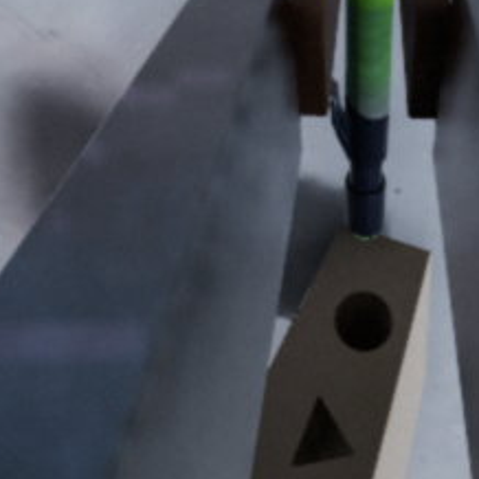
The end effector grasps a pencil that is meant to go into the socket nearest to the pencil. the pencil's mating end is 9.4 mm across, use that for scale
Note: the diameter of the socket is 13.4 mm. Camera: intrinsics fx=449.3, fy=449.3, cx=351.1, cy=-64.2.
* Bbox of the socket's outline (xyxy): [334, 291, 392, 351]
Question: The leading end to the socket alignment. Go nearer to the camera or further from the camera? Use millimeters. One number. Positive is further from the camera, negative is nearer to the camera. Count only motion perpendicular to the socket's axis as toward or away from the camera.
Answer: -5.7
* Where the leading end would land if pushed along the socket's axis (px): [363, 295]
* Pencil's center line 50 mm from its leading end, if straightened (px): [367, 20]
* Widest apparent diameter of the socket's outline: 60 px
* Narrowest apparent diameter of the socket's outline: 58 px
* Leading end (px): [364, 222]
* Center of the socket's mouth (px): [363, 319]
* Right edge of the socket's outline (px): [392, 321]
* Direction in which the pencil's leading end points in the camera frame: [-0.01, 0.96, 0.29]
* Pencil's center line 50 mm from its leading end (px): [368, 31]
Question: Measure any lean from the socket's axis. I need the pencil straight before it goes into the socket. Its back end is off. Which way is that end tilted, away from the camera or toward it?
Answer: Toward the camera.
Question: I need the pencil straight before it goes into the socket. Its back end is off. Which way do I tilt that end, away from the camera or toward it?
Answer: Away from the camera.
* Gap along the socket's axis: 20.9 mm
